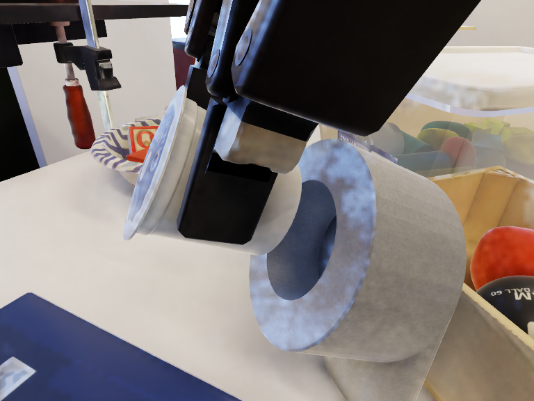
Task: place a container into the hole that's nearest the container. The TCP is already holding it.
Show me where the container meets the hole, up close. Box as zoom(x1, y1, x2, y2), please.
zoom(100, 0, 410, 310)
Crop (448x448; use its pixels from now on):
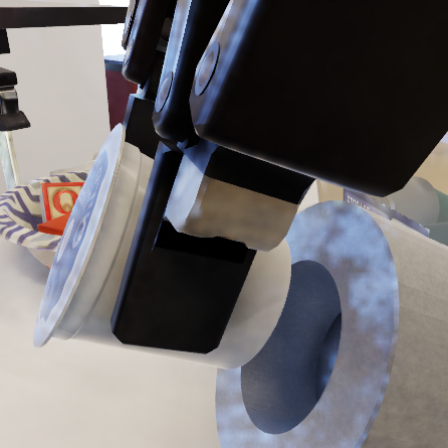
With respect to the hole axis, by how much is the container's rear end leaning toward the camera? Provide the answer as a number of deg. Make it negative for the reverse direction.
1
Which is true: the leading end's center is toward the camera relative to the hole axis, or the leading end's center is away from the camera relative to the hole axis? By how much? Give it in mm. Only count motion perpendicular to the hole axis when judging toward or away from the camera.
Toward, 0.5 mm
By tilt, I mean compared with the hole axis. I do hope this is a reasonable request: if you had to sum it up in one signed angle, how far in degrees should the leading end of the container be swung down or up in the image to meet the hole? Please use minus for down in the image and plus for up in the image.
+3°
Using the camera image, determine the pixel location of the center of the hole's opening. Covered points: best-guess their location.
(284, 344)
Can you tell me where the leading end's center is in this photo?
(249, 299)
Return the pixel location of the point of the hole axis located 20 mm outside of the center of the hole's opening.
(218, 325)
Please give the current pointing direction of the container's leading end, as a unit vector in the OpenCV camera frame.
[0.84, 0.32, 0.44]
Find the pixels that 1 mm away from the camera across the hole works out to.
1.9
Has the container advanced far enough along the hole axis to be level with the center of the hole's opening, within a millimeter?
No
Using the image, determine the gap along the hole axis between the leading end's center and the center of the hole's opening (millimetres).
14.1 mm
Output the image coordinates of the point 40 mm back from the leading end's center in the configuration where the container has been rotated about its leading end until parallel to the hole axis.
(94, 250)
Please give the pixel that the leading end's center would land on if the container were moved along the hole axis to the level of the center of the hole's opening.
(294, 313)
